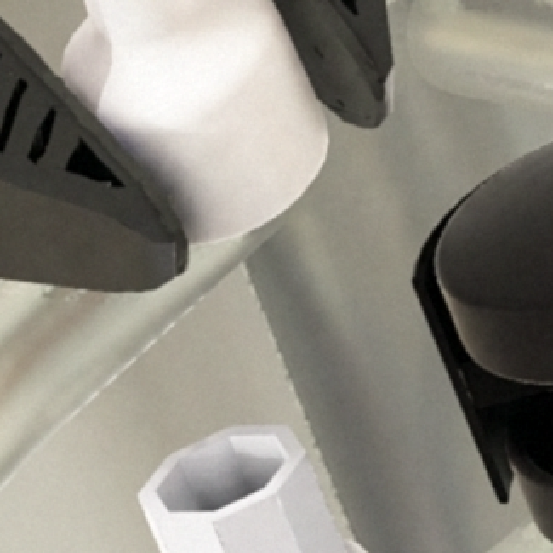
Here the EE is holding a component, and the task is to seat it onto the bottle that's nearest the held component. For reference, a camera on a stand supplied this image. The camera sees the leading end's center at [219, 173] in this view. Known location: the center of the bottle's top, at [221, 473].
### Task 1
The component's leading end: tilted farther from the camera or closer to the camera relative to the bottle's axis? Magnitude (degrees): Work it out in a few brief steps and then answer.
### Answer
Leading end at [219, 173]
10 mm back along its center line: [181, 81]
If it were straight, that would be at [177, 70]
The difference has a component of 9.8 px closer to the camera
At about 5.33 px/mm, that's 9.8 / 5.33 = 1.8 mm
Its top leans asin(1.8 / 10) = 10° that way, so its leading end points farther from the camera
Final answer: farther, 10°
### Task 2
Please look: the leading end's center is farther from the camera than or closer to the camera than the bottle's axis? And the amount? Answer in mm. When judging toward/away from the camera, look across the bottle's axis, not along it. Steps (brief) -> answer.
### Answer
Leading end at [219, 173], bottle at [221, 473]
Gap along the axis ≈ 23.6 mm
Pushed straight on, it lands at [315, 409]
Its miss has a component of 23.8 px farther from the camera
Scale that way ≈ 5.66 px/mm
Offset = 23.8 / 5.66 = 4.2 mm
Final answer: farther, 4.2 mm
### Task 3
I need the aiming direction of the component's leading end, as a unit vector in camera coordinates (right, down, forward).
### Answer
[0.29, 0.69, 0.66]
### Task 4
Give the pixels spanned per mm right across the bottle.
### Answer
12.1
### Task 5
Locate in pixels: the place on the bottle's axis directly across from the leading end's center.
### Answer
[122, 237]
